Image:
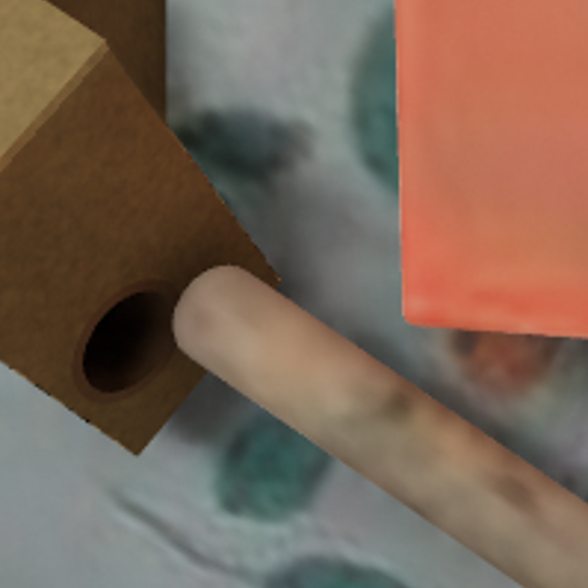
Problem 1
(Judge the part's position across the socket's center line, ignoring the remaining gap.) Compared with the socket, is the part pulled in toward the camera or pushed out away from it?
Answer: Pushed out
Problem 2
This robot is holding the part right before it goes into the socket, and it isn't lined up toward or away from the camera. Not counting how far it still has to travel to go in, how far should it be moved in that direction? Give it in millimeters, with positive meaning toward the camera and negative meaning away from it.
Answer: +2.1 mm
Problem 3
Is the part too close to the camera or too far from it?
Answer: Too far
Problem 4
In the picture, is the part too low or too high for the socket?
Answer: It's too high in the picture.
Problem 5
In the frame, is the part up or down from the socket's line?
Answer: It's up from the line in the frame.
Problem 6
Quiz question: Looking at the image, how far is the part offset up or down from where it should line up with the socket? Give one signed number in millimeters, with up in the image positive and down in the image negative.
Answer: +11.8 mm
